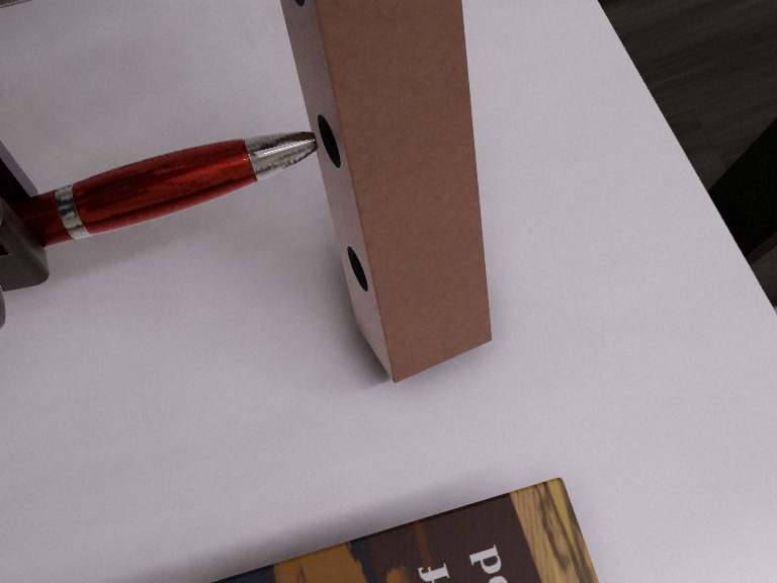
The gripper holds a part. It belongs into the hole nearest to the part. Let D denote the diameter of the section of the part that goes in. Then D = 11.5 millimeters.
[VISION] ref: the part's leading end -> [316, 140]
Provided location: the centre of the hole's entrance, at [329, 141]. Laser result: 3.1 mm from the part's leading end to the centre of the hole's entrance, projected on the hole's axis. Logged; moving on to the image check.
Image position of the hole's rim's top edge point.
[319, 114]
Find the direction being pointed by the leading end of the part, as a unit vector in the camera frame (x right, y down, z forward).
[0.95, -0.30, 0.04]
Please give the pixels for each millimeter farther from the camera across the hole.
1.0
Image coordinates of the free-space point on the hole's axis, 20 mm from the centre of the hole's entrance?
[245, 171]
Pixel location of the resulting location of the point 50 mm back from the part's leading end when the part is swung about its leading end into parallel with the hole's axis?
[96, 220]
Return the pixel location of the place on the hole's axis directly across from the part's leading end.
[316, 146]
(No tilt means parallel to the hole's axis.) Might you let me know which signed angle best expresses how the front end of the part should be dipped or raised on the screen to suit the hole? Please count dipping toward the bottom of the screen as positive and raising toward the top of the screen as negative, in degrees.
-3°
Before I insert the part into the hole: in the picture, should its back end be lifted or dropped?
Dropped
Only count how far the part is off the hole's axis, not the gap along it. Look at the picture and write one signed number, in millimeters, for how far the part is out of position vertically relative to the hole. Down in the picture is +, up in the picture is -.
-1.2 mm
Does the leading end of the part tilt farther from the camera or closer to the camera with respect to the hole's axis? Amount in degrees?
Closer, 11 degrees
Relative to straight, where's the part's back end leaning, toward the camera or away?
It's leaning away from the camera.
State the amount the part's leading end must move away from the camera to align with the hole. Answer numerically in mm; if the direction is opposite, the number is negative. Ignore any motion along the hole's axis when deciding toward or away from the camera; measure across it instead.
2.3
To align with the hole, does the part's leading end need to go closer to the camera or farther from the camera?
Farther
